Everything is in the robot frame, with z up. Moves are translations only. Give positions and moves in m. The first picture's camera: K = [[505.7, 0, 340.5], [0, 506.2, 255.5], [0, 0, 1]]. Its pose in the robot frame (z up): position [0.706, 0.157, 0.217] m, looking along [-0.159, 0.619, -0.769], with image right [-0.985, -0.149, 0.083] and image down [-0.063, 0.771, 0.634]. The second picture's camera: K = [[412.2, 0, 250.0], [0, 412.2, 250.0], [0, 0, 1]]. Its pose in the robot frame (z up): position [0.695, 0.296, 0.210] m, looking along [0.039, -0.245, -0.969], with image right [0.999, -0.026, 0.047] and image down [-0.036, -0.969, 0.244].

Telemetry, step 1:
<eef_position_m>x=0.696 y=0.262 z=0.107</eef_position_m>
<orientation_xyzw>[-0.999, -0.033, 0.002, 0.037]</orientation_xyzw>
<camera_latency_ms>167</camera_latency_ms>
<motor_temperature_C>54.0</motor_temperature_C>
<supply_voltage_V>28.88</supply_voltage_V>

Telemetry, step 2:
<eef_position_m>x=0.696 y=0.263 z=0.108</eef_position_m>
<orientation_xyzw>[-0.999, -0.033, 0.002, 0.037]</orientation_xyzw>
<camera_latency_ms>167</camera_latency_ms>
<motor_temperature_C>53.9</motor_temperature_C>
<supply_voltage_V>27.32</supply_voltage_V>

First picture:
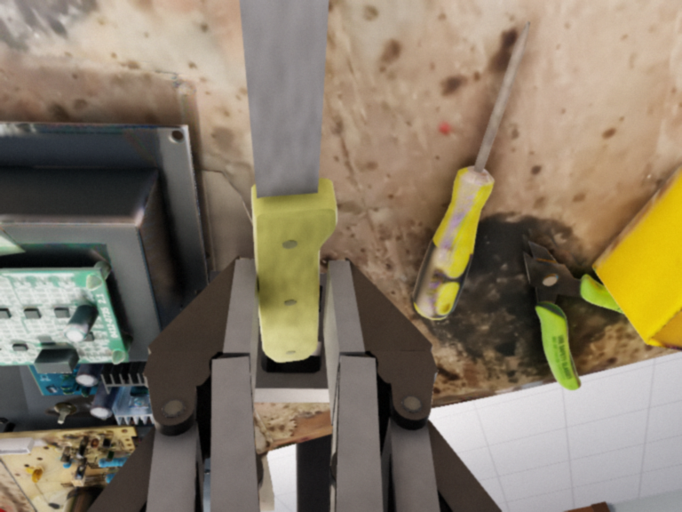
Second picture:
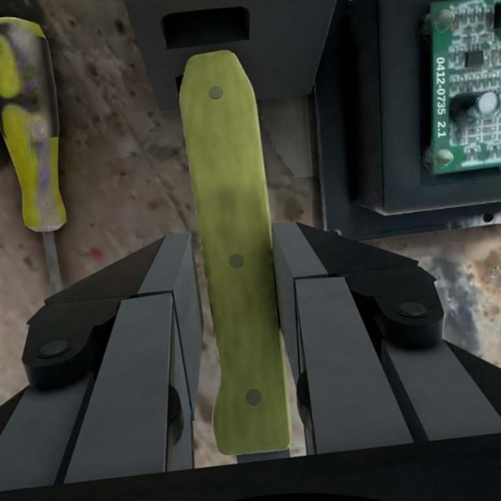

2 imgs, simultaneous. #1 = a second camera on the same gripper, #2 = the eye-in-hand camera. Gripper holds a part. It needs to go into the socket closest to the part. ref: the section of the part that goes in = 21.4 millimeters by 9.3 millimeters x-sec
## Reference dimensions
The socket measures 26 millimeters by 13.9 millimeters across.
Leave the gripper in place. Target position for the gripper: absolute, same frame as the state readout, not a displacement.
x=0.696 y=0.263 z=0.108
